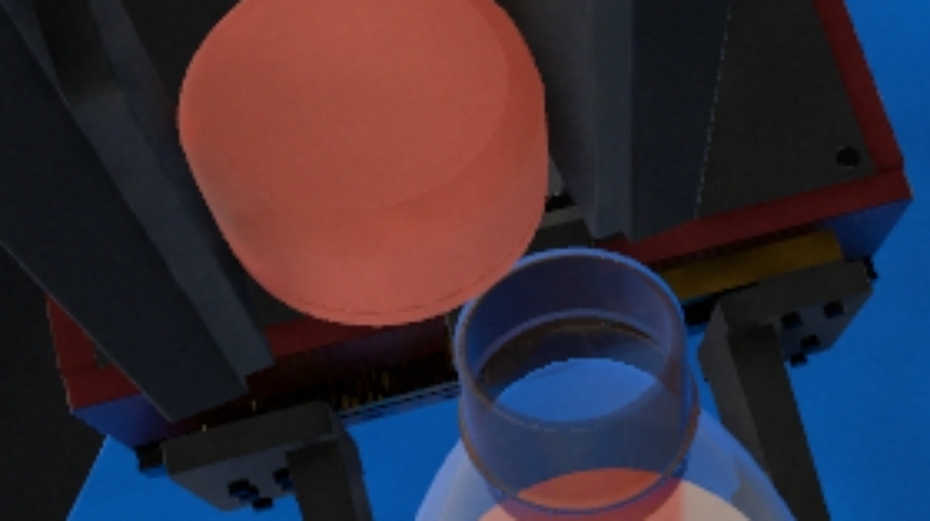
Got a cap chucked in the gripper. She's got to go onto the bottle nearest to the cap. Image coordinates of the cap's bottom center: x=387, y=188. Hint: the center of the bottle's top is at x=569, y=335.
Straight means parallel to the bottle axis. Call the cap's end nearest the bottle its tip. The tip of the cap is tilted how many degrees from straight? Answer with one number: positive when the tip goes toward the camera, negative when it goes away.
-10°

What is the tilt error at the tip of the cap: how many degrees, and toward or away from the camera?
10° away from the camera
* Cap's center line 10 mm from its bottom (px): x=368, y=121
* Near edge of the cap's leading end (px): x=412, y=327
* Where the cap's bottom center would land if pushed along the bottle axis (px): x=433, y=346
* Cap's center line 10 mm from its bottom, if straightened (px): x=363, y=106
